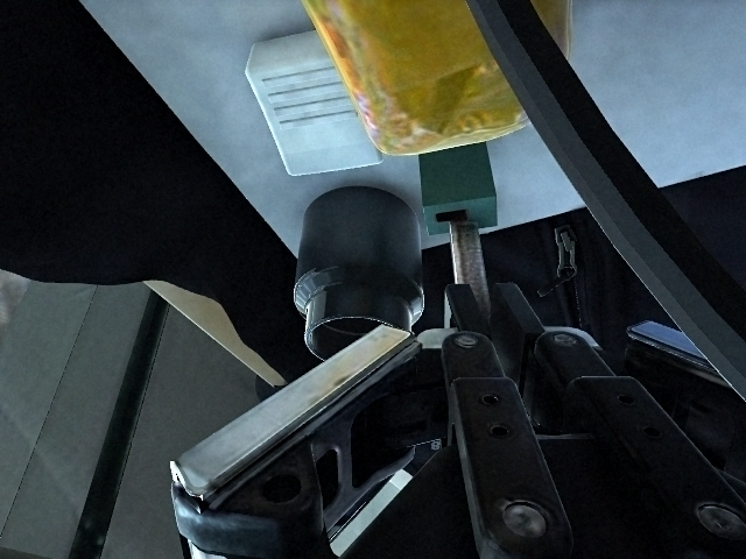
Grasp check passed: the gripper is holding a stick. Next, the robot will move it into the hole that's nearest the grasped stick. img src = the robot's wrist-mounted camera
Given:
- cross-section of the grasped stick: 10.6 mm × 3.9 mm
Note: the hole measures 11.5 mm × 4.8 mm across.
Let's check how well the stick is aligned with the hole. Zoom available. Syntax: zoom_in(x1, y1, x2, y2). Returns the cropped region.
zoom_in(400, 170, 540, 310)
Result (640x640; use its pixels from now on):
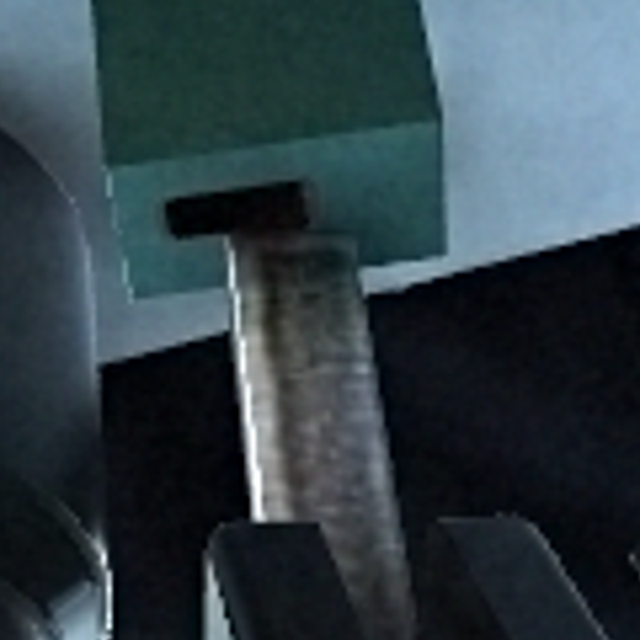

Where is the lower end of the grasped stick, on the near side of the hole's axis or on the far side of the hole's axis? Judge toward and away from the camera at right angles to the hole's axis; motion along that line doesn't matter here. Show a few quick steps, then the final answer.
Leading end at [286, 239], hole at [237, 210]
Gap along the axis ≈ 0.1 mm
Pushed straight in, it lands at [286, 238]
Its miss has a component of 34.9 px to the far side
Scale that way ≈ 8.47 px/mm
Offset = 34.9 / 8.47 = 4.1 mm
Final answer: far side

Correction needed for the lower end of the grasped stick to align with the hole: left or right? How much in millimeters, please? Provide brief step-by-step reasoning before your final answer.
Leading end at [286, 239], hole at [237, 210]
Gap along the axis ≈ 0.1 mm
Pushed straight in, it lands at [286, 238]
Its miss has a component of 44.6 px right
Scale that way ≈ 12.49 px/mm
Offset = 44.6 / 12.49 = 3.6 mm
Final answer: 3.6 mm left

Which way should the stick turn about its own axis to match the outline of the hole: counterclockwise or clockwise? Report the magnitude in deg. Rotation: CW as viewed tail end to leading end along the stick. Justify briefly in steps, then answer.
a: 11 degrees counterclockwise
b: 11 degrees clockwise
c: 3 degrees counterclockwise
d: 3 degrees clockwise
Across its leading end, its midline runs from [221, 240] to [351, 238]
Matched to the hole, that would run from [221, 248] to [351, 230]
So it's rolled about 11° clockwise
Final answer: a

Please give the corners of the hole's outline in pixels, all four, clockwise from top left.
[162, 199], [307, 179], [311, 220], [169, 240]

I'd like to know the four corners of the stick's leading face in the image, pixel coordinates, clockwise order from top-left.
[223, 223], [354, 222], [347, 255], [218, 256]

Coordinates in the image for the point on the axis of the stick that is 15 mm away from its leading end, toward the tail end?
[305, 381]

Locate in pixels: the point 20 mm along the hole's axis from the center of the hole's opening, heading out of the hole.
[260, 400]

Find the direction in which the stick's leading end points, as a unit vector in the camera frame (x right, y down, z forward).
[0.00, -0.80, 0.60]

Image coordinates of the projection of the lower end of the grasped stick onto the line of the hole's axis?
[237, 211]

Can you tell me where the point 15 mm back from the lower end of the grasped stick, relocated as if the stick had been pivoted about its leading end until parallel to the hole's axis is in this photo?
[305, 379]

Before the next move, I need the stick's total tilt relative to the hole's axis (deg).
1
